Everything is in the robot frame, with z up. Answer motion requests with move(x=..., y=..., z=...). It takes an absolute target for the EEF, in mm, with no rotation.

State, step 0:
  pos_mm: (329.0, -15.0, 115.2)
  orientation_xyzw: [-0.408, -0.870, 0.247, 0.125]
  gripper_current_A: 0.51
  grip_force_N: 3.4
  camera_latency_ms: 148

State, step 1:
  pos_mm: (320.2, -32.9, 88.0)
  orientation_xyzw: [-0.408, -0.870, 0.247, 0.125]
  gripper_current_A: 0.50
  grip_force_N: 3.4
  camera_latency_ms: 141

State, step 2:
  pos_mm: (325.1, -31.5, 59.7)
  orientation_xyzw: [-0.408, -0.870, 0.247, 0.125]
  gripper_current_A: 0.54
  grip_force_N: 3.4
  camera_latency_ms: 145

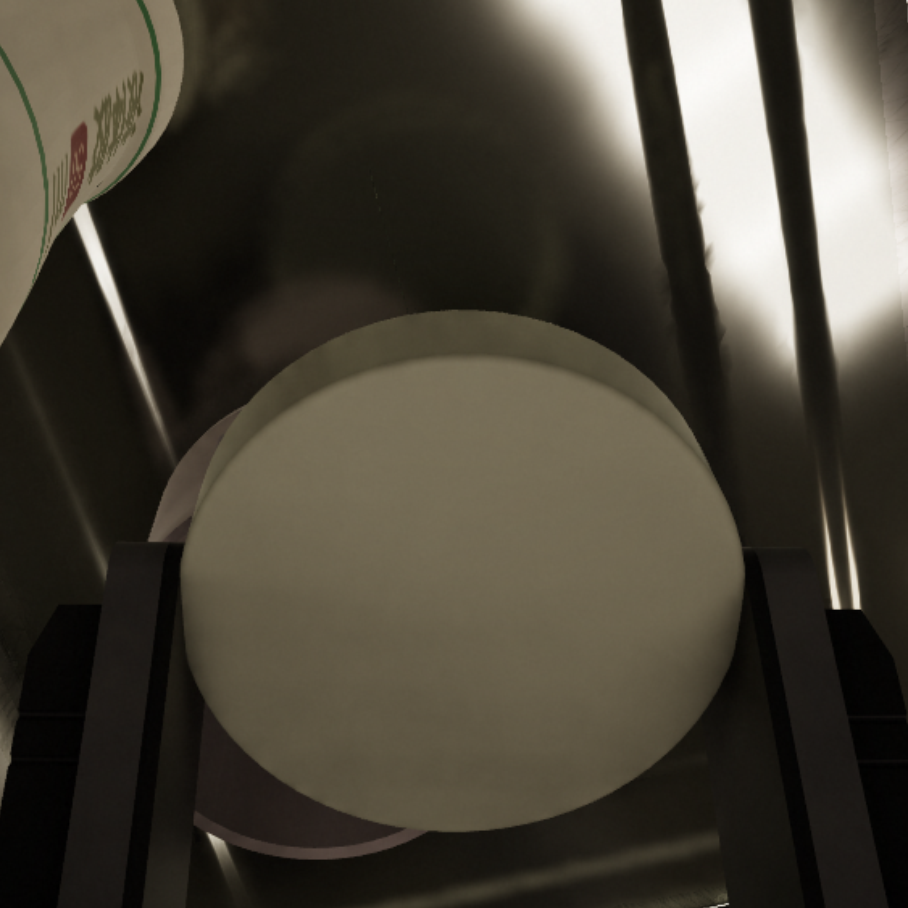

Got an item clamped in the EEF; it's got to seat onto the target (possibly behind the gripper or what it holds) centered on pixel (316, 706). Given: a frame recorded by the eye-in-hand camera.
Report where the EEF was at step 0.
(329.0, -15.0, 115.2)

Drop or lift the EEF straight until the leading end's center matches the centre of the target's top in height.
move(x=325.1, y=-31.5, z=52.5)

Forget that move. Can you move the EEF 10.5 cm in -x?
move(x=220.1, y=-31.5, z=59.7)
